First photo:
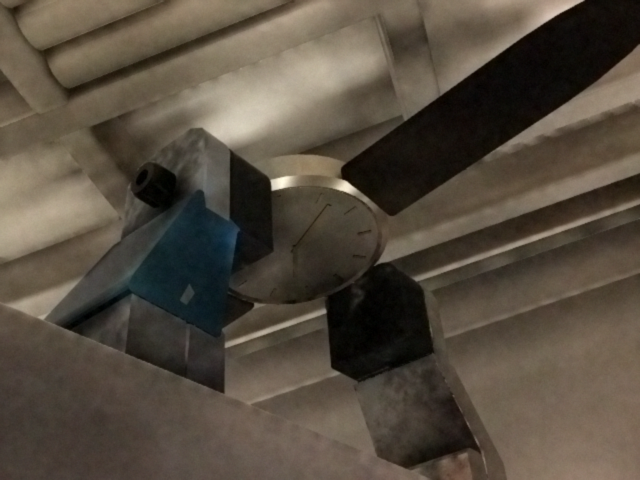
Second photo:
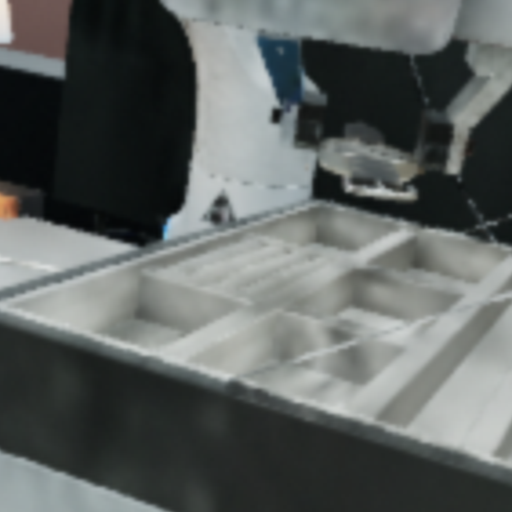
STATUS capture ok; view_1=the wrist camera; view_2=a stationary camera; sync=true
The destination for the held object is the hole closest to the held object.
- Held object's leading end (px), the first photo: (289, 218)
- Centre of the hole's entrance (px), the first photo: (268, 142)
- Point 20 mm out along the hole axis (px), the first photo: (281, 200)
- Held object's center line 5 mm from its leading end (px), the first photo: (292, 238)
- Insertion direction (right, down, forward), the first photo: [-0.19, -0.73, 0.65]
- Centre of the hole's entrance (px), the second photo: (384, 297)
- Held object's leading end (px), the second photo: (365, 171)
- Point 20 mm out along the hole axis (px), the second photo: (394, 242)
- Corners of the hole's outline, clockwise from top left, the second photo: (288, 302), (357, 265), (466, 293), (417, 338)
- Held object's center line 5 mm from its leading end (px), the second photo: (367, 157)
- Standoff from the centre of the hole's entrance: 41.1 mm
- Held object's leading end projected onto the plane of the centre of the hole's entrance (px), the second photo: (345, 284)
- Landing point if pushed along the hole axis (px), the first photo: (259, 86)
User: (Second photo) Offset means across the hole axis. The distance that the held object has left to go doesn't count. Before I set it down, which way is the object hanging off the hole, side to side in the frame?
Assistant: Left
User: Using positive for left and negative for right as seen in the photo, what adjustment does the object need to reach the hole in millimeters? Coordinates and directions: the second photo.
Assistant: -14.4 mm
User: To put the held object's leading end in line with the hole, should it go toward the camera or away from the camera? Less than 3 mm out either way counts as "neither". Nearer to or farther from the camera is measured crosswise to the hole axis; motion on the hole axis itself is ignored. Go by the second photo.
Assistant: Toward
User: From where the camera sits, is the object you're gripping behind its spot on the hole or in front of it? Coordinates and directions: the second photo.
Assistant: Behind
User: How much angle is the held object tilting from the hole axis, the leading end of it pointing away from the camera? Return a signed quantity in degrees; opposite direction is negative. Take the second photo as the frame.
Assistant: 1
